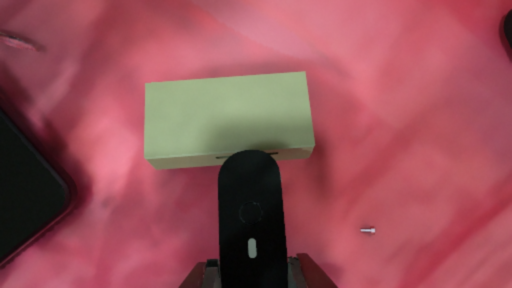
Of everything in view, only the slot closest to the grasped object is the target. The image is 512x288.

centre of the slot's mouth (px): (247, 155)
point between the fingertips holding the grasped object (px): (253, 278)
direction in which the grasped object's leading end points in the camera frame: [-0.06, -0.93, 0.35]
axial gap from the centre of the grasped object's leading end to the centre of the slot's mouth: 1.1 mm
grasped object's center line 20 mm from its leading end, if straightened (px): (252, 222)
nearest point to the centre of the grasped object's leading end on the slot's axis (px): (247, 158)
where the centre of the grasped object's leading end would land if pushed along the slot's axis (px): (247, 146)
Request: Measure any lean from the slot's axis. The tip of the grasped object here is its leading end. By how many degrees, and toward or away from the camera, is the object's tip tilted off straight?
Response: 1.9 degrees, away from the camera.
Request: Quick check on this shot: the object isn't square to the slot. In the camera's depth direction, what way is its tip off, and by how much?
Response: Away from the camera, 1.9°
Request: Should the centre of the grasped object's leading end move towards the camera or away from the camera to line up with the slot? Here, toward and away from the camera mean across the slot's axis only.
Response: away
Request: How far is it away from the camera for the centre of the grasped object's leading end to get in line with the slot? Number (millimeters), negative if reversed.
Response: 8.3
